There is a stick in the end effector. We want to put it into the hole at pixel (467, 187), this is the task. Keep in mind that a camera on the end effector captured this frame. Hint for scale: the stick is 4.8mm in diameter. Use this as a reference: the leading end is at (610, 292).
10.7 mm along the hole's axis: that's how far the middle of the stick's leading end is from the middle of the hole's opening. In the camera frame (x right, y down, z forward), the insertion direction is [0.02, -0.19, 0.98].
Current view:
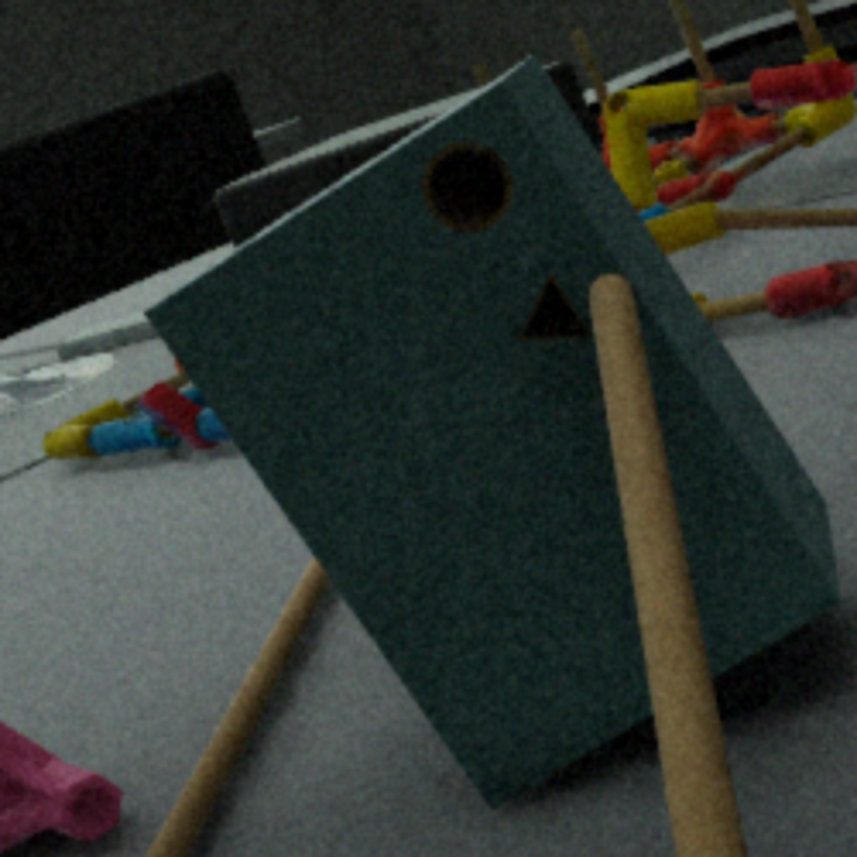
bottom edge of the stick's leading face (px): (610, 313)
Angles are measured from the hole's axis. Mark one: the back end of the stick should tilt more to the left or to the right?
left
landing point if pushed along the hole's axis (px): (616, 274)
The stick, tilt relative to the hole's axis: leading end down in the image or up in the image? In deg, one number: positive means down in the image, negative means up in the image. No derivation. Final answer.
-14
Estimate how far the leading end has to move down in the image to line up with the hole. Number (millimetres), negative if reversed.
-9.9
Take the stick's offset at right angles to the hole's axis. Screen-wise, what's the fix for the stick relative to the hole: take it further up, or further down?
Take it further up on the screen.
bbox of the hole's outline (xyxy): [429, 149, 505, 225]
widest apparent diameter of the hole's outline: 78 px
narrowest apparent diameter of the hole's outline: 74 px
